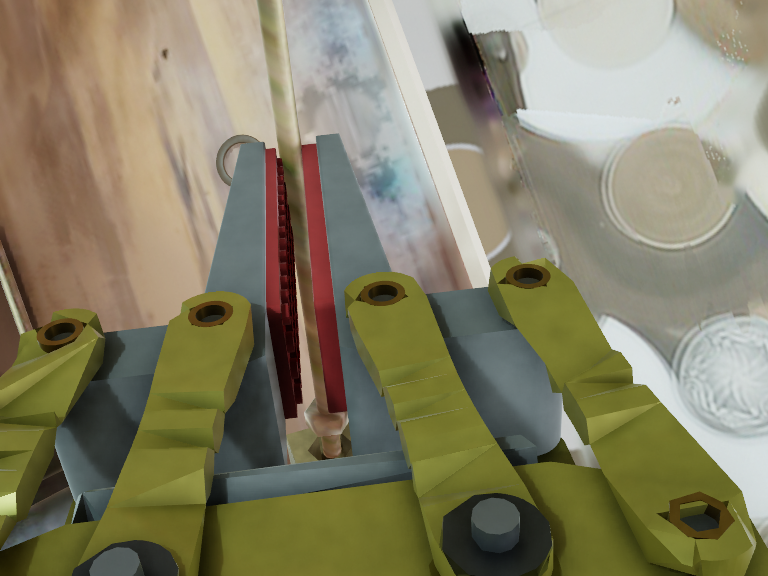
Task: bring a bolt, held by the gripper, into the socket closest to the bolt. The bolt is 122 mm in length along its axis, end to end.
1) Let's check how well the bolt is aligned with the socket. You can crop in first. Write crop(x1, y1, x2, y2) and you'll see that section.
crop(220, 320, 460, 560)
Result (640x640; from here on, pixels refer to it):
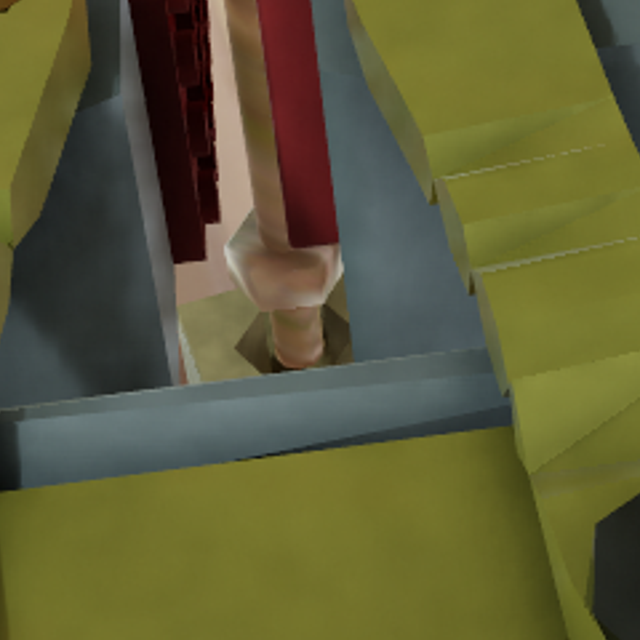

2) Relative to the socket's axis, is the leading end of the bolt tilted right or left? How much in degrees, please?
Left, 1°

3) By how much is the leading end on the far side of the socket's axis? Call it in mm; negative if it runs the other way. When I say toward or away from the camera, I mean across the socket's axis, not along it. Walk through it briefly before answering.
Leading end at (300, 350), socket at (295, 339)
Gap along the axis ≈ 1.4 mm
Pushed straight in, it lands at (302, 362)
Its miss has a component of 24.1 px toward the camera
Scale that way ≈ 7.04 px/mm
Offset = 24.1 / 7.04 = 3.4 mm
=> -3.4

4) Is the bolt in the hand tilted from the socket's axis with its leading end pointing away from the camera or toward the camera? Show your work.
Leading end at (300, 350)
30 mm back along its center line: (266, 107)
If it were straight, that would be at (257, 86)
The difference has a component of 20.6 px toward the camera
At about 6.64 px/mm, that's 20.6 / 6.64 = 3.1 mm
Its back end leans asin(3.1 / 30) = 6° that way, so its leading end points away from the camera
=> Away
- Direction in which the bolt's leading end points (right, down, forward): [0.06, 0.80, 0.60]
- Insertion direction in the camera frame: [0.09, 0.85, 0.52]
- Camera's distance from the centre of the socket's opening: 23.6 cm
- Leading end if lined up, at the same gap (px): (293, 327)
